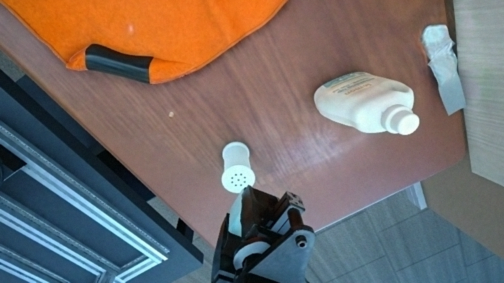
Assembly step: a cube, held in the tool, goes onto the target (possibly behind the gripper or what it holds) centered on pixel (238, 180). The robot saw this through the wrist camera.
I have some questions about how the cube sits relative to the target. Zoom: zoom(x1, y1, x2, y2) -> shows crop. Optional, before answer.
zoom(180, 140, 280, 240)
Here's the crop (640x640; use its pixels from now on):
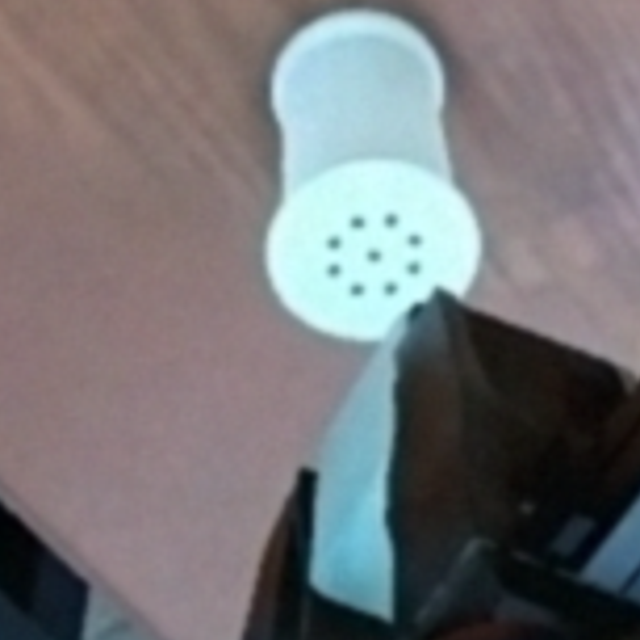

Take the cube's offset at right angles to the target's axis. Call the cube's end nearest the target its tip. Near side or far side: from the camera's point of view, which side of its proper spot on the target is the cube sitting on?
Far side

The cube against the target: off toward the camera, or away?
away

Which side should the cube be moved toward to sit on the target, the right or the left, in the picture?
left

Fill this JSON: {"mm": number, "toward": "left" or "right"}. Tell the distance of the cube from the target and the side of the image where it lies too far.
{"mm": 7.1, "toward": "right"}

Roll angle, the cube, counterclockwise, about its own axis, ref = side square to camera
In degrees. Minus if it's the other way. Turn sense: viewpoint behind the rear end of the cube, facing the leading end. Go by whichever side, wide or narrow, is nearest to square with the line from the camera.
-28

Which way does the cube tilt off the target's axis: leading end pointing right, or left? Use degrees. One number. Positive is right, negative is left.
+5

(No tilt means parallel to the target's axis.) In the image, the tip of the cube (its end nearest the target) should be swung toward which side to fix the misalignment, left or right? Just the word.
left

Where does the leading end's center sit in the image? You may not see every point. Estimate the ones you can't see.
(447, 408)

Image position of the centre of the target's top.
(374, 255)

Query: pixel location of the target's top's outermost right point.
(481, 241)

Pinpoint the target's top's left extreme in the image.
(266, 270)

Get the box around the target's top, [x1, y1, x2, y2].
[266, 163, 481, 342]

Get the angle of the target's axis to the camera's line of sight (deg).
35°

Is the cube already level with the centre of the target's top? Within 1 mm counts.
no

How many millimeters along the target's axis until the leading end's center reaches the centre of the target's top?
24.9 mm
